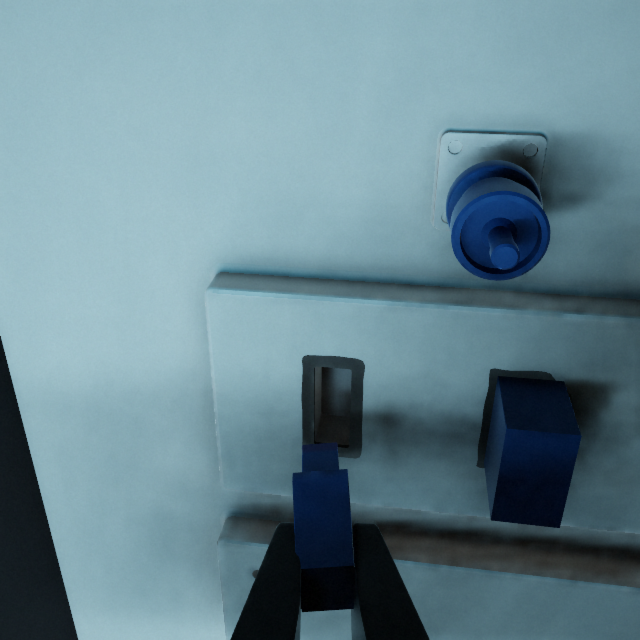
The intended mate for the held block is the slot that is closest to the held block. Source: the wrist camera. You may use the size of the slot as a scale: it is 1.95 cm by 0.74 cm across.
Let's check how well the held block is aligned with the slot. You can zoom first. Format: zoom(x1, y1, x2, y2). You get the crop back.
zoom(100, 270, 470, 640)
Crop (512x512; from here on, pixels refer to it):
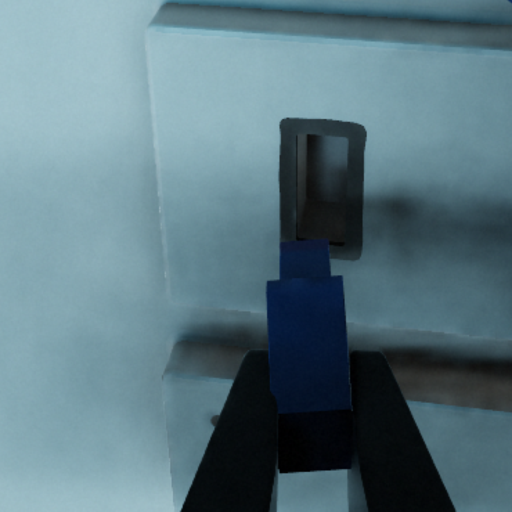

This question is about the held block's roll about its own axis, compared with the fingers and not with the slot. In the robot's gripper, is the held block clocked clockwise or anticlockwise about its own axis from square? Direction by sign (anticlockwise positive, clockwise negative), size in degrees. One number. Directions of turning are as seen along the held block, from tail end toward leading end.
5.6

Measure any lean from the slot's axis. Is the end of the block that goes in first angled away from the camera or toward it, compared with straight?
away

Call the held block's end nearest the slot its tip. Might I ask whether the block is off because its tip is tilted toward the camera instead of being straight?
No

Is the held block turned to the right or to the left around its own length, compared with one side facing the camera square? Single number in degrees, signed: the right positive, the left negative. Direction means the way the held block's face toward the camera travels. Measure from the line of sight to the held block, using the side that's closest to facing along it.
-2.8

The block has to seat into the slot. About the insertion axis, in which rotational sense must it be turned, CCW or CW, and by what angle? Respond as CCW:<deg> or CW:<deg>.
CW:4.7

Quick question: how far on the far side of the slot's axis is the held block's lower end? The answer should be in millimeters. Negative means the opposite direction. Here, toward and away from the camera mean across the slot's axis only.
10.1

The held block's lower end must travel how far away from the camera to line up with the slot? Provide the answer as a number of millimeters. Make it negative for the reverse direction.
-10.1
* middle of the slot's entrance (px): (321, 191)
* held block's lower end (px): (309, 292)
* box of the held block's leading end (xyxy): [279, 238, 336, 344]
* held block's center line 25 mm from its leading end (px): (314, 436)
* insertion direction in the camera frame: [0.14, -0.47, 0.87]
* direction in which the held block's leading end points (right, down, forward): [-0.02, -0.45, 0.89]
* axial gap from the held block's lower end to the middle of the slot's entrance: 10.2 mm
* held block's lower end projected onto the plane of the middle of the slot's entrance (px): (318, 246)
